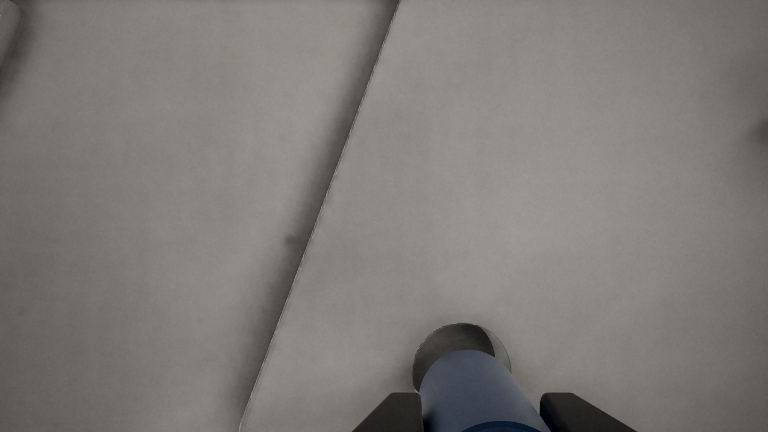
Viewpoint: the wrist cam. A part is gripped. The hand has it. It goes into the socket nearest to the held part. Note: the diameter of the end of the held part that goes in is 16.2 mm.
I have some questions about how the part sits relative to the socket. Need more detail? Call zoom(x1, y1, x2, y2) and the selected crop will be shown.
zoom(370, 252, 550, 432)
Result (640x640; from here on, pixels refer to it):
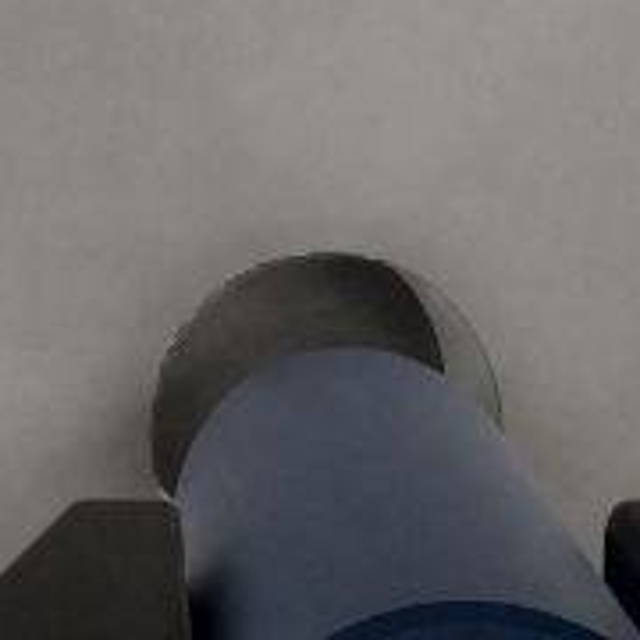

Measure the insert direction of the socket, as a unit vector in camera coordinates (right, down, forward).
[-0.05, 0.04, 1.00]

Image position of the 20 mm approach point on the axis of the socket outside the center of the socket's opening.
(400, 508)

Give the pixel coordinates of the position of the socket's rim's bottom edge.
(327, 608)

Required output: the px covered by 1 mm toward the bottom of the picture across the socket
21.1

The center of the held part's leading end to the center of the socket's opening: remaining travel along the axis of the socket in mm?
Unclear when looking along the axis: about 1 to 16 mm. A look from the side would help.

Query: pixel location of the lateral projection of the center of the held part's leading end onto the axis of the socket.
(342, 447)

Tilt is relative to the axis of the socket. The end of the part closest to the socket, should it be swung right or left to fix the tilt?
It should be swung left.

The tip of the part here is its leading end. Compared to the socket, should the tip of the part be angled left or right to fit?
Left.

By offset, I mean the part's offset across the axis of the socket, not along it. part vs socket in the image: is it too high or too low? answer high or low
low

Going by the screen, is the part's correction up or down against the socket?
The correction is up on the screen.

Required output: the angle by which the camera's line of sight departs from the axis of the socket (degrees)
12

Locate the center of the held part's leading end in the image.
(349, 521)

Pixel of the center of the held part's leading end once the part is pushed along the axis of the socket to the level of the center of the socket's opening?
(333, 501)

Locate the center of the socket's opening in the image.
(326, 430)

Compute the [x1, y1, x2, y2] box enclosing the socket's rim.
[152, 253, 500, 606]
